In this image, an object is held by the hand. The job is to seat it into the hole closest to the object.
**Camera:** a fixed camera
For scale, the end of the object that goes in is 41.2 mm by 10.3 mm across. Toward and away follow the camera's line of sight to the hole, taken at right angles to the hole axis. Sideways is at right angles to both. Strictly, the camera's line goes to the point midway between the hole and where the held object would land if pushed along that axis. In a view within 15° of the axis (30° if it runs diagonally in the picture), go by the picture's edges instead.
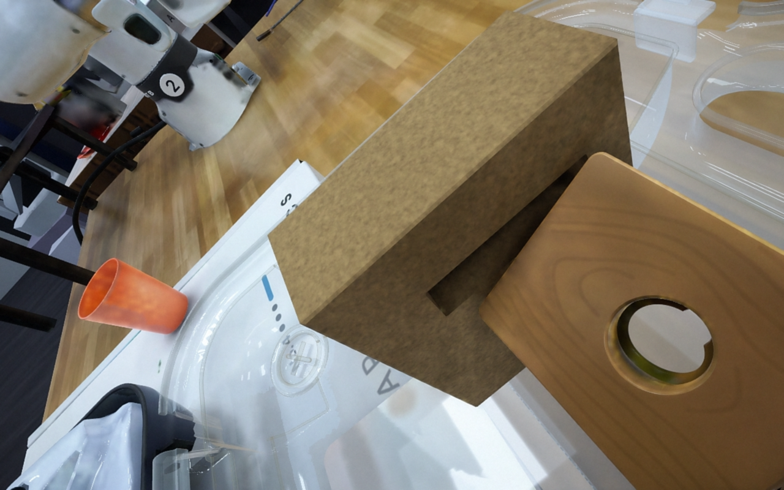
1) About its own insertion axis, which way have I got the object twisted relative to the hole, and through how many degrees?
Counterclockwise, through 28 degrees.
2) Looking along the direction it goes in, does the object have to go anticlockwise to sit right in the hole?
No
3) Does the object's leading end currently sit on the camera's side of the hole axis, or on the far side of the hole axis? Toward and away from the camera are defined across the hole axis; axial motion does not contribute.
Far side
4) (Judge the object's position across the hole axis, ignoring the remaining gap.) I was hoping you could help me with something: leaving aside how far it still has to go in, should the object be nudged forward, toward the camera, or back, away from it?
forward
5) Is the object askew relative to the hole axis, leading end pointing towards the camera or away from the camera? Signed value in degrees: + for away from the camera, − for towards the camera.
-9
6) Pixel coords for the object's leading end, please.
(533, 239)
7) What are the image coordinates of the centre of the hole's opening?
(511, 241)
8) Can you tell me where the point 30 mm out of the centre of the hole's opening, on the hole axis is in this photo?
(631, 349)
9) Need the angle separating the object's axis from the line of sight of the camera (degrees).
68
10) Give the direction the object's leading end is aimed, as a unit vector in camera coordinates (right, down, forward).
[-0.54, -0.61, 0.59]
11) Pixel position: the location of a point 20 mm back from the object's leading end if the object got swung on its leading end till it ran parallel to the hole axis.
(612, 306)
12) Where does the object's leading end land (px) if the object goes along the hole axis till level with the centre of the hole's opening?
(523, 231)
